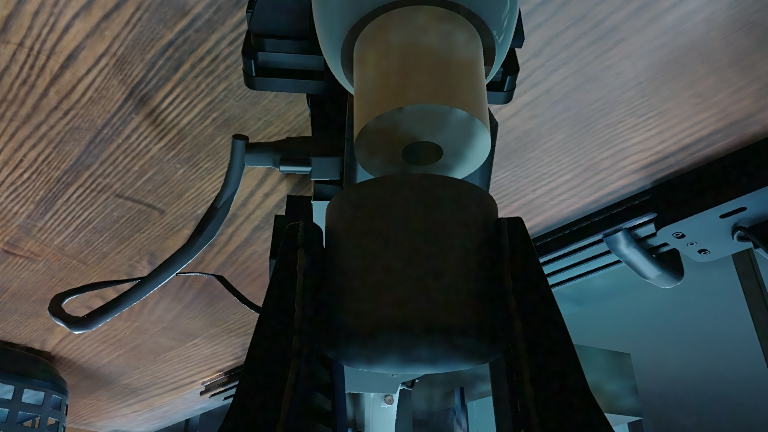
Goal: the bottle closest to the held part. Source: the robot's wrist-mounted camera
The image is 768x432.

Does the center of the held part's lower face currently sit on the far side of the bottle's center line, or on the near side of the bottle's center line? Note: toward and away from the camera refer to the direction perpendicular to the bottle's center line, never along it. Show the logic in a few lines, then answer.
Leading end at [411, 216], bottle at [422, 153]
Gap along the axis ≈ 11.2 mm
Pushed straight on, it lands at [409, 167]
Its miss has a component of 13.4 px to the far side
Scale that way ≈ 3.02 px/mm
Offset = 13.4 / 3.02 = 4.4 mm
Answer: far side

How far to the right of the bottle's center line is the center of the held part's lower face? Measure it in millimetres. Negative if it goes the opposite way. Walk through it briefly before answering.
Leading end at [411, 216], bottle at [422, 153]
Gap along the axis ≈ 11.2 mm
Pushed straight on, it lands at [409, 167]
Its miss has a component of 13.1 px left
Scale that way ≈ 5.17 px/mm
Offset = 13.1 / 5.17 = 2.5 mm
Answer: -2.5

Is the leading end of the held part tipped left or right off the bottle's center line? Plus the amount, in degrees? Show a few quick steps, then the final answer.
Leading end at [411, 216]
20 mm back along its center line: [413, 319]
If it were straight, that would be at [414, 316]
The difference has a component of 1.0 px left
At about 5.79 px/mm, that's 1.0 / 5.79 = 0.2 mm
Its rear end leans asin(0.2 / 20) = 1° that way, so its leading end points right
Answer: right, 1 degree

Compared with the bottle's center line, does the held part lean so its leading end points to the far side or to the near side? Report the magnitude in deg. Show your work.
Leading end at [411, 216]
20 mm back along its center line: [413, 319]
If it were straight, that would be at [414, 316]
The difference has a component of 3.3 px to the far side
At about 2.16 px/mm, that's 3.3 / 2.16 = 1.5 mm
Its rear end leans asin(1.5 / 20) = 4° that way, so its leading end points to the near side
Answer: near side, 4 degrees

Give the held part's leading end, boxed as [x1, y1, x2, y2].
[325, 173, 497, 250]

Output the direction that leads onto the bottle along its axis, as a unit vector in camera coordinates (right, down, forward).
[-0.01, -0.86, 0.51]

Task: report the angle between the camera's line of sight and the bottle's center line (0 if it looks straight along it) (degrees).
54 degrees
